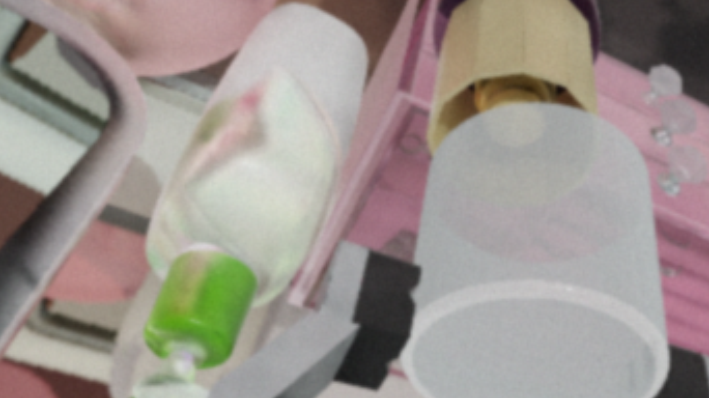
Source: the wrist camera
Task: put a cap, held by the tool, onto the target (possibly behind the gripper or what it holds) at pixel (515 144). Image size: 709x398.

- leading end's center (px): (538, 190)
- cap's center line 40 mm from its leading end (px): (531, 342)
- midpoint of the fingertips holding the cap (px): (528, 315)
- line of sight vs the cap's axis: 44°
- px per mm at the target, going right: 4.1
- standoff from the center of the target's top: 20.3 mm
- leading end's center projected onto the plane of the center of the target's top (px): (537, 134)
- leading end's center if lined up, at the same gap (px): (513, 200)
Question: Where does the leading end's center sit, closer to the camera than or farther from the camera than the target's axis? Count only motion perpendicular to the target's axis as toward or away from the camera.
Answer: closer
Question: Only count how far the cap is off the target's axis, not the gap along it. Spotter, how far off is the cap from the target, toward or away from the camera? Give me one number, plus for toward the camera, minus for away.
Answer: +3.0 mm
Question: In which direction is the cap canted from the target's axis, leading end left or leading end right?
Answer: right
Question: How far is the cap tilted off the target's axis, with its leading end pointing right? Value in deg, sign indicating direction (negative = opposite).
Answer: 2
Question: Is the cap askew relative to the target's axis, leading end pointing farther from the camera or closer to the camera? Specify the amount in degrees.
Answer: closer, 3°
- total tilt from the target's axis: 3°
